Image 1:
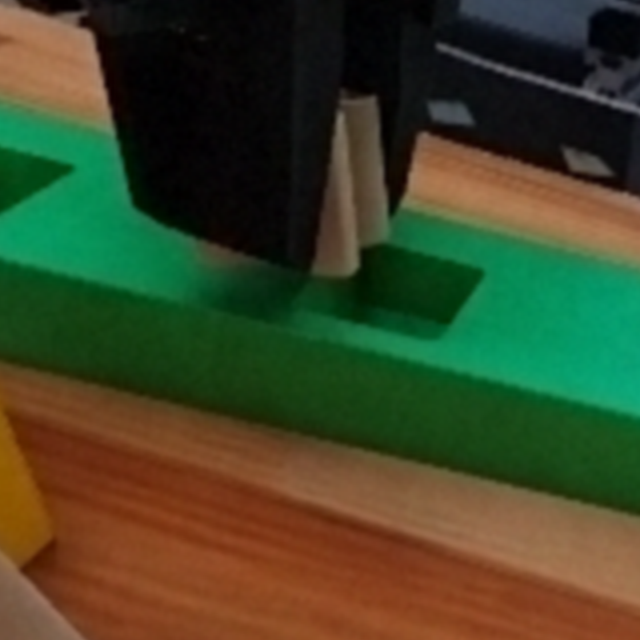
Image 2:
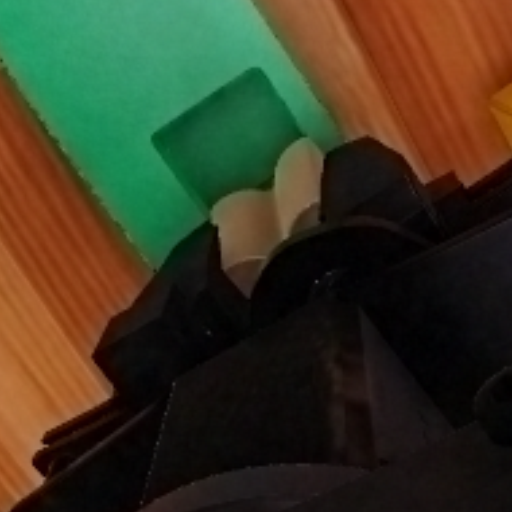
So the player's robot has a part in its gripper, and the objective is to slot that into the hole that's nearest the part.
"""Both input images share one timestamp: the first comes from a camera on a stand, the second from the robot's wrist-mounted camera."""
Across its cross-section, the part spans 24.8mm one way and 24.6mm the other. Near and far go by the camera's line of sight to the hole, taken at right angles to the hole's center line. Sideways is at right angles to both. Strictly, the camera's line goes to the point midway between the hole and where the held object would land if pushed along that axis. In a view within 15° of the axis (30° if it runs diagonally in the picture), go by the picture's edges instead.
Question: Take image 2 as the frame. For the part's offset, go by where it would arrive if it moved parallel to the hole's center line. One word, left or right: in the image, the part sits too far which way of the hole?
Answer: right

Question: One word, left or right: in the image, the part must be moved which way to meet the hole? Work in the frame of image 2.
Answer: left

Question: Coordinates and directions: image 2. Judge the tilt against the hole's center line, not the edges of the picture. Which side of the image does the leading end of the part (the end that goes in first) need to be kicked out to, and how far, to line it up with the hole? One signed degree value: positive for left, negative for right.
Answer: 10°

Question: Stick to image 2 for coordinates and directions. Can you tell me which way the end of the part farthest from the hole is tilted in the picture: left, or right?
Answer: Left

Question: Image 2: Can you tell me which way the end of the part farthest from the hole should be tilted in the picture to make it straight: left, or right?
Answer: Right

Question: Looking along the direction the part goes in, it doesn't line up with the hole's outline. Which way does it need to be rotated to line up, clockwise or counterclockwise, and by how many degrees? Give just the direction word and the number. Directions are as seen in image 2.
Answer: clockwise 8

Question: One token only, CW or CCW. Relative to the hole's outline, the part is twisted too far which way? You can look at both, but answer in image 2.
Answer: CCW

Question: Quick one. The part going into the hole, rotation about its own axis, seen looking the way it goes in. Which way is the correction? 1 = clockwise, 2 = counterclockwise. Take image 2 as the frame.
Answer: 1

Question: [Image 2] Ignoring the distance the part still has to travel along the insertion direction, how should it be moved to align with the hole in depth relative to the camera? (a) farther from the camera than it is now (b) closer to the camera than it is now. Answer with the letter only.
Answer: b

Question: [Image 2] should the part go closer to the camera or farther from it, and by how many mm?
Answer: closer to the camera, 15 mm

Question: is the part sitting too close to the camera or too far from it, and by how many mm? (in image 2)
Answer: too far from the camera, 15 mm

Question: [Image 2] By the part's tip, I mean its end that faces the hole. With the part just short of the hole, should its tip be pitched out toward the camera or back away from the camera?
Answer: Back away from the camera

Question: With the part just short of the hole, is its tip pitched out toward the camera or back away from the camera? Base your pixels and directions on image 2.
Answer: Out toward the camera
